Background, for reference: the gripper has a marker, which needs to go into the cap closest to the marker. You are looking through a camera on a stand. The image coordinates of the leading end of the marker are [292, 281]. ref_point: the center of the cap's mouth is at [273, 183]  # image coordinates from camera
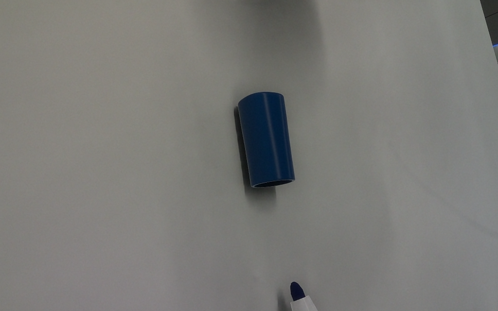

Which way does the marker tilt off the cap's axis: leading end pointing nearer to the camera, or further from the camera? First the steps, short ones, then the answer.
If it were straight, the marker would be seen about 97° from end-on
It's seen about 90° from end-on
Its tail end leans 97 - 90 = 7° nearer to the camera, so its leading end points further from the camera
So: Further
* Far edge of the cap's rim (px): [273, 185]
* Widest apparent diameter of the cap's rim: 38 px
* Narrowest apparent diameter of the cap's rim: 5 px
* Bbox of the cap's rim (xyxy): [254, 180, 292, 187]
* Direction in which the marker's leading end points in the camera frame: [-0.35, -0.88, 0.32]
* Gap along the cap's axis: 34.6 mm
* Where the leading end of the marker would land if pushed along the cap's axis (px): [277, 183]
